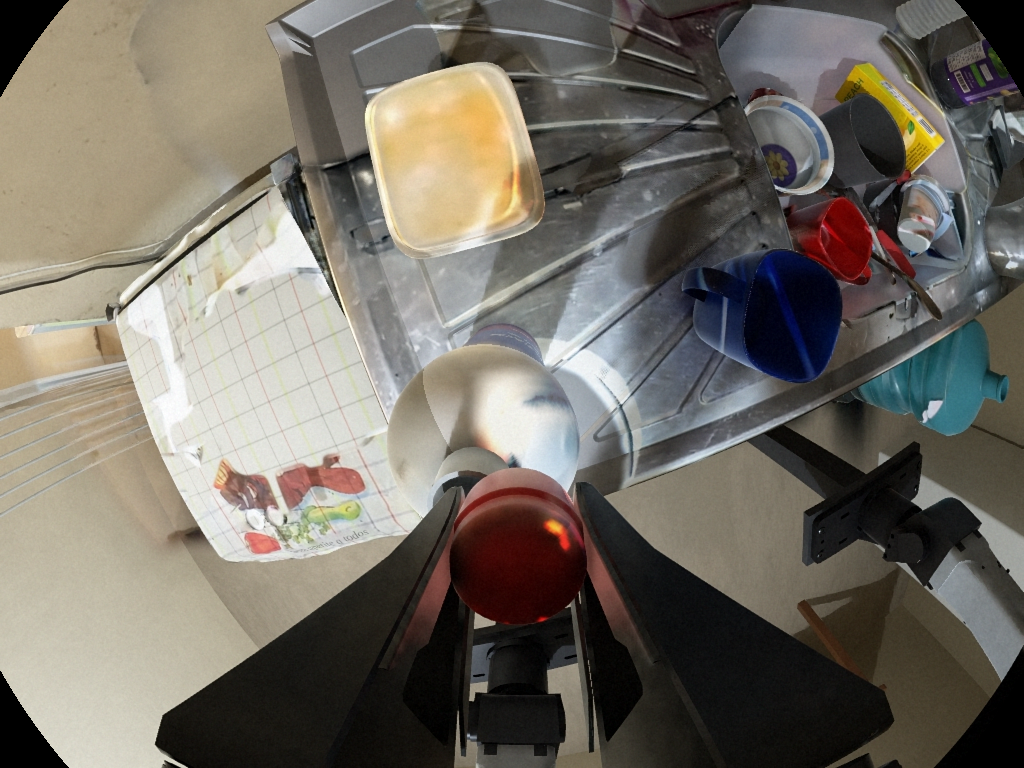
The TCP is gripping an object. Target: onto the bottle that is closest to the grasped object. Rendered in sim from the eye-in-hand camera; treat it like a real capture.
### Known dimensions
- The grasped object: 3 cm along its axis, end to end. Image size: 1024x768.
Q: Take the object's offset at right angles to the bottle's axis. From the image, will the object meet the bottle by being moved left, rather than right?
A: Yes
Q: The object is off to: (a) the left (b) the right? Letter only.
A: b
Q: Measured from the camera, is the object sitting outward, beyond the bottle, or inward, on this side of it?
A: Inward
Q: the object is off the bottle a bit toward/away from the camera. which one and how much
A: toward, 2 mm
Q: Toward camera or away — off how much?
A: 2 mm toward the camera.
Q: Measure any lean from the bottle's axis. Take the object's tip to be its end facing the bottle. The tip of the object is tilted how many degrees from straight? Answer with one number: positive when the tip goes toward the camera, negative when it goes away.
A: -13.6°
